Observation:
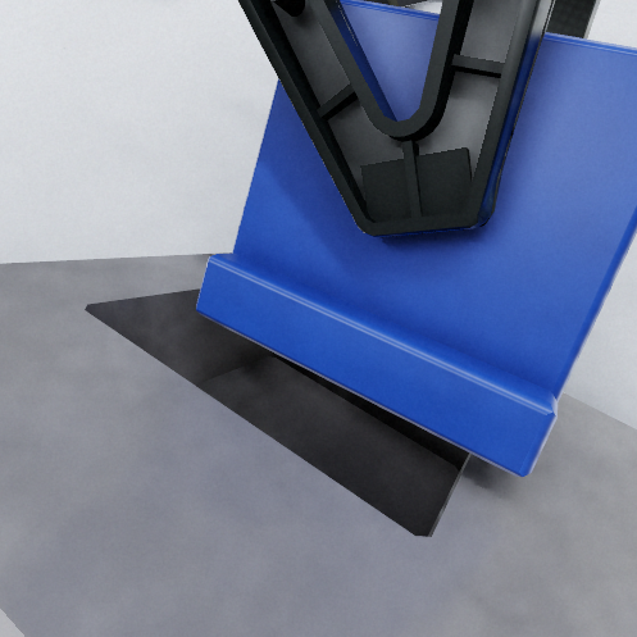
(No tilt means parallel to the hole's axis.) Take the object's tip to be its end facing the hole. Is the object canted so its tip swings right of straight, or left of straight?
Right

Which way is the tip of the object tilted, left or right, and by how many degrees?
Right, 3 degrees

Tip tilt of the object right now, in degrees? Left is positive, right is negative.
-3°

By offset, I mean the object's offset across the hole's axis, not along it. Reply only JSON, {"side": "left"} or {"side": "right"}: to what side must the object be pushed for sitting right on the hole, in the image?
{"side": "left"}

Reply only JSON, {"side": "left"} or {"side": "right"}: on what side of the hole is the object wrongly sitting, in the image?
{"side": "right"}

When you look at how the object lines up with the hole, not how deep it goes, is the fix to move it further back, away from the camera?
No

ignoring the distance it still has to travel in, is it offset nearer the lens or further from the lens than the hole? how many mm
further from the lens, 8.2 mm
